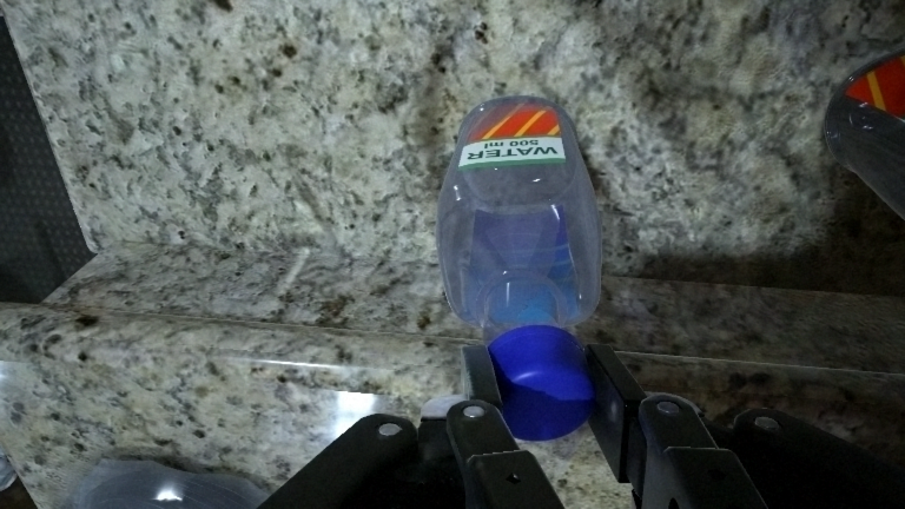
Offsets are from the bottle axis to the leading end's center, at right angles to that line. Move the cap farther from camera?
Yes
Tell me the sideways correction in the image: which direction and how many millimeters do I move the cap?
Left, 3 mm
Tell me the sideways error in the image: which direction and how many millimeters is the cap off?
Right, 3 mm
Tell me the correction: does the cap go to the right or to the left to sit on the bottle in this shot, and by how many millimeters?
To the left, 3 millimeters
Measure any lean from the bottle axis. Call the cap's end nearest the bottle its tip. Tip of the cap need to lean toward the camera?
No
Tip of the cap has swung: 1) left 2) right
1
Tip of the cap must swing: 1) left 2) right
2
